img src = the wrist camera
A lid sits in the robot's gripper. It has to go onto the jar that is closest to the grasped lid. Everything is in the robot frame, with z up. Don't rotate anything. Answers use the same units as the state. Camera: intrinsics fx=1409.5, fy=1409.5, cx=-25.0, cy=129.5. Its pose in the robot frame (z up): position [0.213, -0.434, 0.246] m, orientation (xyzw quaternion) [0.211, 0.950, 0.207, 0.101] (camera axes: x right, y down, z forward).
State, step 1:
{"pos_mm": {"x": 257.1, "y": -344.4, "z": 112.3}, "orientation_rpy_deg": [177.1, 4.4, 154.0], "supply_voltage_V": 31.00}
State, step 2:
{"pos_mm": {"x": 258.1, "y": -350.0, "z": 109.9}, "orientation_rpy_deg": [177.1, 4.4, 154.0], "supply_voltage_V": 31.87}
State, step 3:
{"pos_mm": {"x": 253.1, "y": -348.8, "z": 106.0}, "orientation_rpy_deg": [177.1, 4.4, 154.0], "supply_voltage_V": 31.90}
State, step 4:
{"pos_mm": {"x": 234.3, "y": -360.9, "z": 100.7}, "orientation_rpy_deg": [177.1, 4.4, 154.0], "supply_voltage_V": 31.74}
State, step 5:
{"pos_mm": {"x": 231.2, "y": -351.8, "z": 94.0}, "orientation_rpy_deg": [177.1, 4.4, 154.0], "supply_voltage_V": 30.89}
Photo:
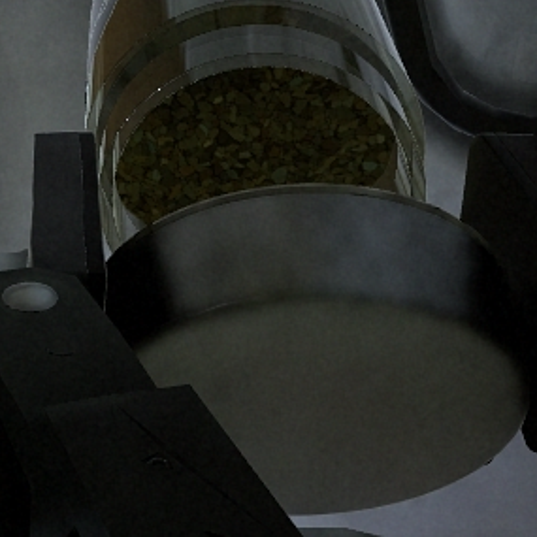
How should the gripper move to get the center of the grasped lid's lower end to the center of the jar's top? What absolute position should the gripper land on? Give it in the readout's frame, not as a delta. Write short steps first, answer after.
Now at {"x": 231.2, "y": -351.8, "z": 94.0}
Move by {"x": 1.3, "y": -2.0, "z": -22.6}
x: 231.2 + 1.3 = 232.5
y: -351.8 - 2.0 = -353.8
z: 94.0 - 22.6 = 71.4
Answer: {"x": 232.5, "y": -353.8, "z": 71.4}
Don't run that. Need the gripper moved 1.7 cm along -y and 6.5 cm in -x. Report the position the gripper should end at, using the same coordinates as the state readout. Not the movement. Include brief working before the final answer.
Now at {"x": 231.2, "y": -351.8, "z": 94.0}
Move by {"x": -65.0, "y": -17.0, "z": 0.0}
x: 231.2 - 65.0 = 166.2
y: -351.8 - 17.0 = -368.8
z: 94.0 + 0.0 = 94.0
Answer: {"x": 166.2, "y": -368.8, "z": 94.0}
